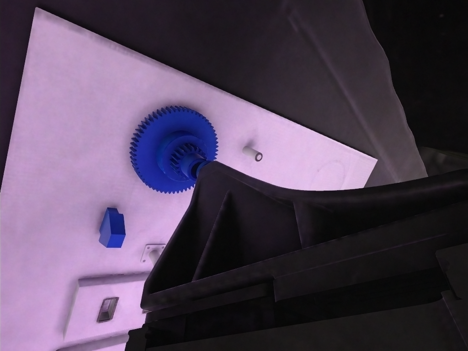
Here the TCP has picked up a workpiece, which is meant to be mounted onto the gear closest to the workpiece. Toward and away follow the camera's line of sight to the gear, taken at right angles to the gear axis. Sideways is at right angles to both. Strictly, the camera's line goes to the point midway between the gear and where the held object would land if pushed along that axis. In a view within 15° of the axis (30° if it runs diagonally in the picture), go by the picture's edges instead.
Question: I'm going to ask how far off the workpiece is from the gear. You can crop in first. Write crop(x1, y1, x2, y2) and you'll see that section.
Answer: crop(160, 110, 260, 210)
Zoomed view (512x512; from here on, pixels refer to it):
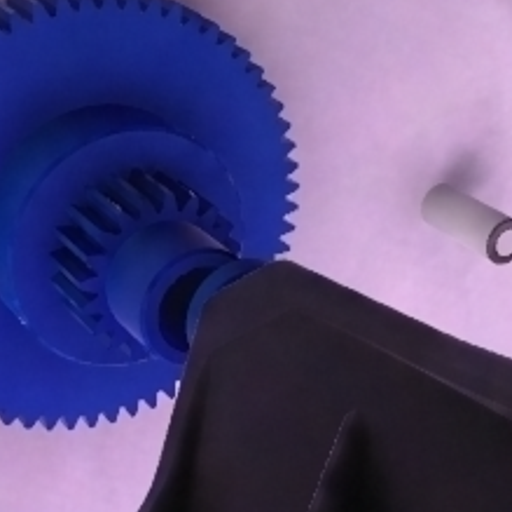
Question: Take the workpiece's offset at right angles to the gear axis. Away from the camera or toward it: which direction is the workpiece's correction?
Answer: Toward the camera.
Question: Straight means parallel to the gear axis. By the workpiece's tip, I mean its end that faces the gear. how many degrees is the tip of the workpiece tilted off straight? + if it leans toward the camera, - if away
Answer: -3.5°
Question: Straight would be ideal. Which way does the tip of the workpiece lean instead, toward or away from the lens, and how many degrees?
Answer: Away from the lens, 3.5°
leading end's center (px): [241, 315]
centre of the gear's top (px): [200, 309]
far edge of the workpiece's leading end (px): [279, 347]
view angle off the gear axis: 35.5°
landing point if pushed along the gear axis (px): [231, 307]
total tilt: 3.5°
